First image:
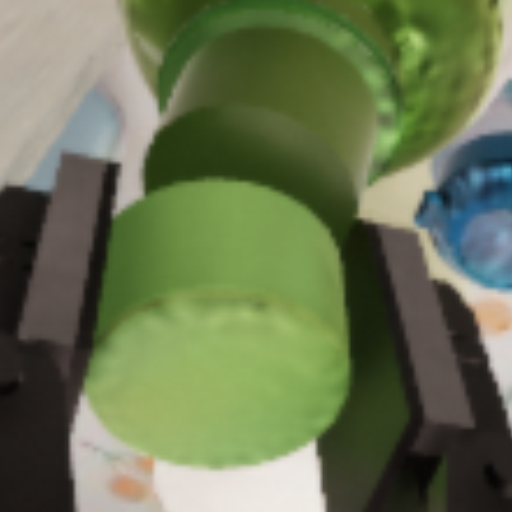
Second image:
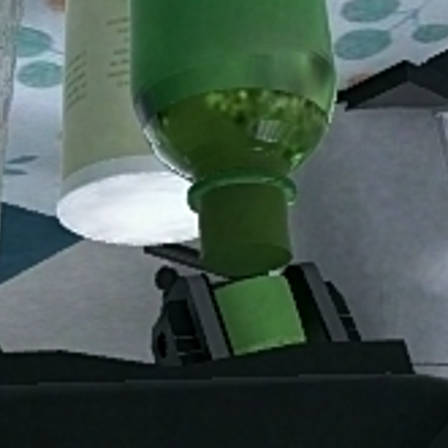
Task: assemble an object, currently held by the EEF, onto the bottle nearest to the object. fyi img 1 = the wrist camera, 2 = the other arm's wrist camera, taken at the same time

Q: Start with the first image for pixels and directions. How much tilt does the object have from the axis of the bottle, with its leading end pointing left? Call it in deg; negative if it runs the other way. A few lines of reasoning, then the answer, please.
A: Leading end at [215, 276]
10 mm back along its center line: [215, 338]
If it were straight, that would be at [193, 337]
The difference has a component of 21.1 px right
At about 9.07 px/mm, that's 21.1 / 9.07 = 2.3 mm
Its rear end leans asin(2.3 / 10) = 13° that way, so its leading end points left
Answer: 13
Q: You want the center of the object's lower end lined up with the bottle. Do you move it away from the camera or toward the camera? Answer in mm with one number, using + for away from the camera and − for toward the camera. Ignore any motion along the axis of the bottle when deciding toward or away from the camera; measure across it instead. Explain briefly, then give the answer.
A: The first image: leading end at [215, 276], bottle at [247, 196]
The second image: leading end at [237, 296], bottle at [246, 260]
Let g be the gap along the axis, d the offset away from the first image's camera, and s the offset to the right in the first image
s ≈ -0.4 mm
In the first image it looks 10.0 mm out along the axis: 0.66 g + 0.75 d = 10.0
In the second image it looks 9.4 mm out along the axis: 0.94 g + 0.3 d + 0.14 s = 9.4
Solving: g = 8.1 mm, d = 6.2 mm
Answer: -6.2
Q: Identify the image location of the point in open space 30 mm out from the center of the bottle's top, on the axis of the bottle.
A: [181, 383]
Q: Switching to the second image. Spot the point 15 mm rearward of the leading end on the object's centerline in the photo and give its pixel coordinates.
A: [254, 350]
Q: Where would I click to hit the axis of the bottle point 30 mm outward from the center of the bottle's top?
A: [254, 373]
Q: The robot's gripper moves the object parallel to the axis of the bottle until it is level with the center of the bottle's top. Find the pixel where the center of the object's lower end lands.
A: [235, 267]
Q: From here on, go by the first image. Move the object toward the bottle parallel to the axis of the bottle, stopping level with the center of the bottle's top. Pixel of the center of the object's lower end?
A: [231, 231]
